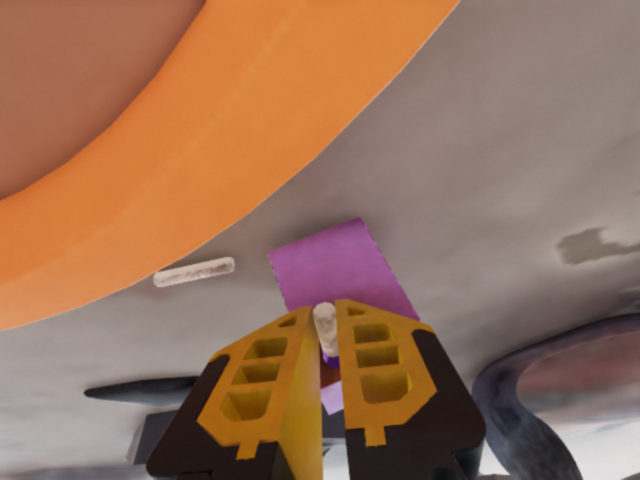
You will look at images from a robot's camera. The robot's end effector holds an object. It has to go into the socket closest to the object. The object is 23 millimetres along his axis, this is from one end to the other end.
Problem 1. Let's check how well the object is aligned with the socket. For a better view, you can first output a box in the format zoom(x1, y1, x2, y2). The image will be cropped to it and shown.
zoom(270, 300, 370, 400)
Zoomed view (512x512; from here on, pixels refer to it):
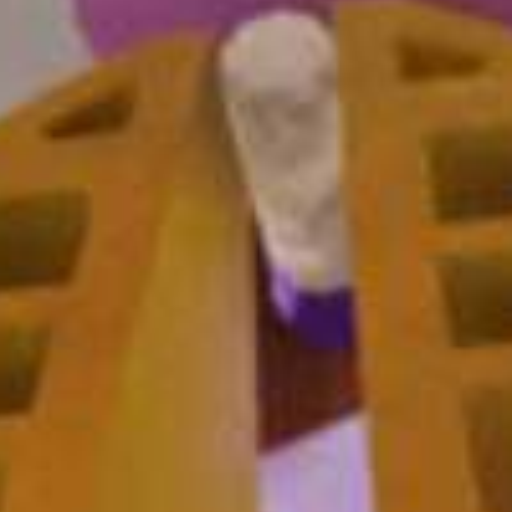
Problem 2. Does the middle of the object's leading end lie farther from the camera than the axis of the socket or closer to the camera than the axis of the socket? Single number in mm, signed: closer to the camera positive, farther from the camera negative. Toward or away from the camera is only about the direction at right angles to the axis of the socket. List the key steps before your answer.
Leading end at (325, 251), socket at (353, 265)
Gap along the axis ≈ 2.2 mm
Pushed straight in, it lands at (328, 262)
Its miss has a component of 9.6 px farther from the camera
Scale that way ≈ 13.54 px/mm
Offset = 9.6 / 13.54 = 0.7 mm
So: -0.7
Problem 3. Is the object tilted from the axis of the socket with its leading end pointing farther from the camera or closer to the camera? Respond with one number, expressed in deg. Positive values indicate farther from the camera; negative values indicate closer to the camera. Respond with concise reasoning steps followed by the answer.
If it were straight, the object would be seen about 21° from end-on
It's seen about 33° from end-on
Its back end leans 33 - 21 = 12° farther from the camera, so its leading end points closer to the camera
So: -12
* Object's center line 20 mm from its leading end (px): (283, 79)
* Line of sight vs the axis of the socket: 20°
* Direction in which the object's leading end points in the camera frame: [0.16, 0.74, 0.66]
